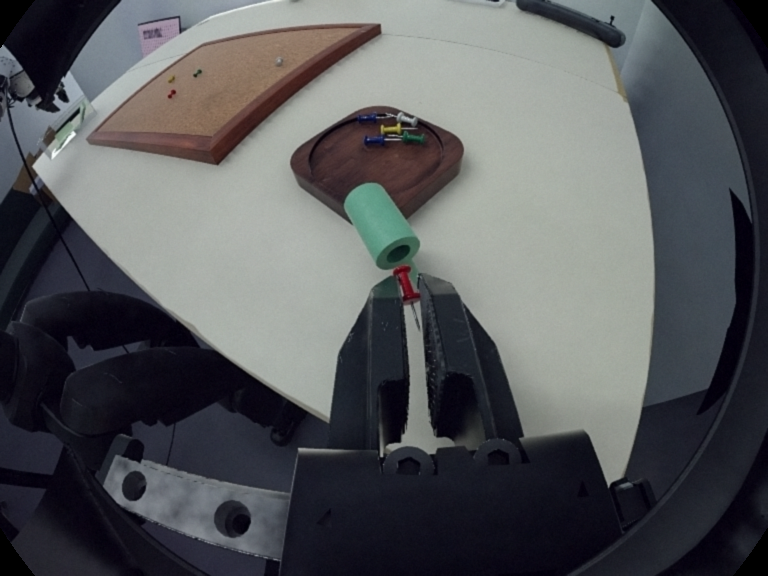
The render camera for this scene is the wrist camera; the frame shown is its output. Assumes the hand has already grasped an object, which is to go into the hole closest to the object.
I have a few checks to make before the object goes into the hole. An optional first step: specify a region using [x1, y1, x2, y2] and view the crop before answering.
[330, 200, 480, 350]
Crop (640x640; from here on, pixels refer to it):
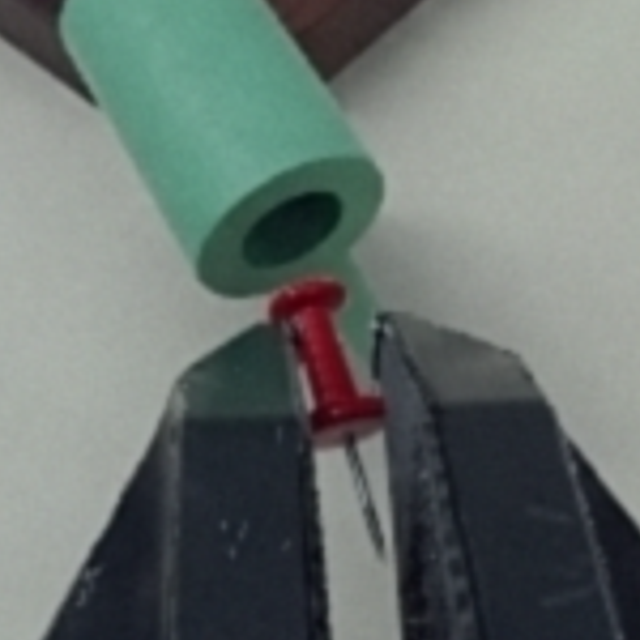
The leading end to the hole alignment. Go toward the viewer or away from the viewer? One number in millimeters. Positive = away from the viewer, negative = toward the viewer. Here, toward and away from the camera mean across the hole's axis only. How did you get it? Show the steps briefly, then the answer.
Leading end at [303, 292], hole at [292, 230]
Gap along the axis ≈ 4.7 mm
Pushed straight in, it lands at [278, 250]
Its miss has a component of 9.7 px away from the viewer
Scale that way ≈ 5.93 px/mm
Offset = 9.7 / 5.93 = 1.6 mm
Answer: -1.6
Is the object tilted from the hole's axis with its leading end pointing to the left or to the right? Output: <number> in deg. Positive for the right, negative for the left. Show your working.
Leading end at [303, 292]
20 mm back along its center line: [371, 519]
If it were straight, that would be at [423, 492]
The difference has a component of 58.8 px to the left
At about 13.01 px/mm, that's 58.8 / 13.01 = 4.5 mm
Its rear end leans asin(4.5 / 20) = 13° that way, so its leading end points to the right
Answer: 13
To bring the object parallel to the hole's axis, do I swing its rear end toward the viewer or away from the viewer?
Toward
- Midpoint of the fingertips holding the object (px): [335, 345]
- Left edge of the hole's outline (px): [243, 260]
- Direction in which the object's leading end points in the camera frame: [-0.24, -0.90, 0.36]
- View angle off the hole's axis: 60°
